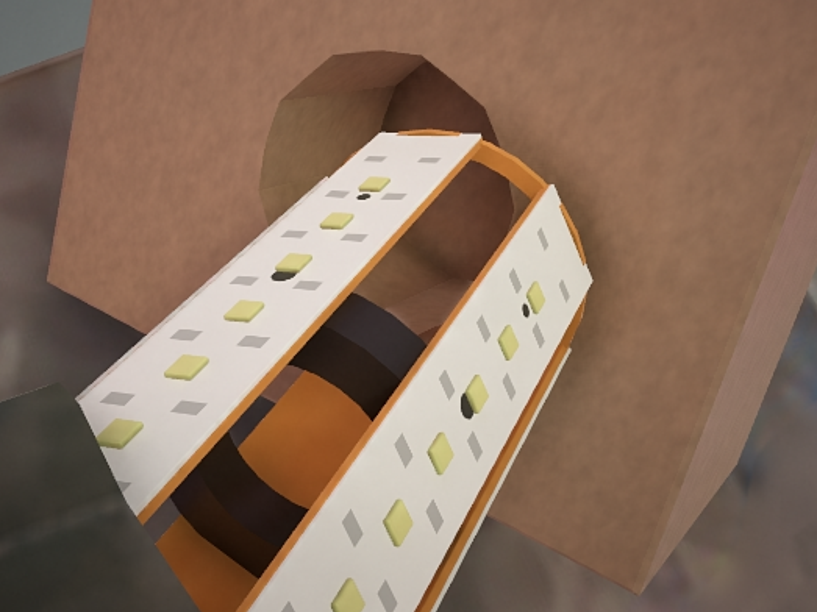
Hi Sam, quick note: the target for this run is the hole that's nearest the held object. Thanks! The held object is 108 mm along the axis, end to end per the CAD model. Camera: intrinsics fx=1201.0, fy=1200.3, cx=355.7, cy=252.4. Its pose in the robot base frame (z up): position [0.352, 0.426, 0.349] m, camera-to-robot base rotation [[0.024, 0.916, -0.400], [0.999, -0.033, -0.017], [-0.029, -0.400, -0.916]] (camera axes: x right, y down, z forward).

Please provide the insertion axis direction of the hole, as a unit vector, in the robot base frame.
[-0.49, 0.50, -0.71]

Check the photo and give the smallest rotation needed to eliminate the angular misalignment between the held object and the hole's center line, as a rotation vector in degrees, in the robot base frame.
[1, -12, -9]
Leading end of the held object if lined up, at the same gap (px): x=350, y=202
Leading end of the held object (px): x=444, y=265
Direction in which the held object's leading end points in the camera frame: [0.40, -0.42, 0.81]
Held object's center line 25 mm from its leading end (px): x=373, y=356
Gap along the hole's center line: 7.8 mm

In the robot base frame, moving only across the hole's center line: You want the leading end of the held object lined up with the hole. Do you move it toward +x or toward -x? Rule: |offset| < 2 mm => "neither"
-x

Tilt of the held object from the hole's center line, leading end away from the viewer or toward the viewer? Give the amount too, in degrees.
1° away
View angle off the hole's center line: 31°
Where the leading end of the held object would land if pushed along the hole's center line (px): x=469, y=254
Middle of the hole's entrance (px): x=378, y=194

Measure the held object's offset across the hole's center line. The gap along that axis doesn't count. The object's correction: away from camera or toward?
Away from the camera.

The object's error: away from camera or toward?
Toward the camera.

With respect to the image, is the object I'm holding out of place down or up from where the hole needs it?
down

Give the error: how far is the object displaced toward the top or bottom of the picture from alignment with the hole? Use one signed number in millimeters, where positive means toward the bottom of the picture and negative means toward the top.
+12.4 mm
